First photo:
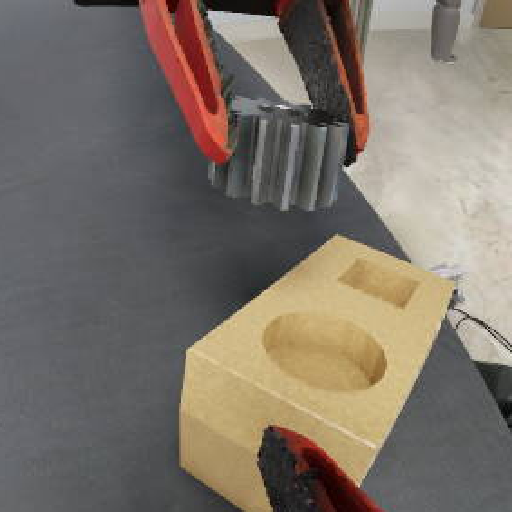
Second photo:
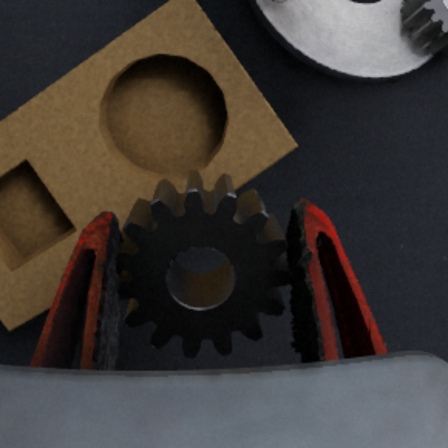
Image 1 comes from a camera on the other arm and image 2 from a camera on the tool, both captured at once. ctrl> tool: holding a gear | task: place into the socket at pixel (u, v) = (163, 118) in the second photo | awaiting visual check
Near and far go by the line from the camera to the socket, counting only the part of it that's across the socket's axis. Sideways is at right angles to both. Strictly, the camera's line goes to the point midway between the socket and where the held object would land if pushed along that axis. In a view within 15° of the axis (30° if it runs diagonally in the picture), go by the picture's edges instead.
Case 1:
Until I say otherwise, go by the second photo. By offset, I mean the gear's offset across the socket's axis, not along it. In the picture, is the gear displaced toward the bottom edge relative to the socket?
Yes
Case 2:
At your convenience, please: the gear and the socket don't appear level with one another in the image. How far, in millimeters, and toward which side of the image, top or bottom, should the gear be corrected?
Toward the top, 30.0 mm
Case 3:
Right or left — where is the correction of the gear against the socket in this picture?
Left
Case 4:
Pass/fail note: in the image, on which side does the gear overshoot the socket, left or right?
Right
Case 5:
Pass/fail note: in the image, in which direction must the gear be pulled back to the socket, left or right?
Left
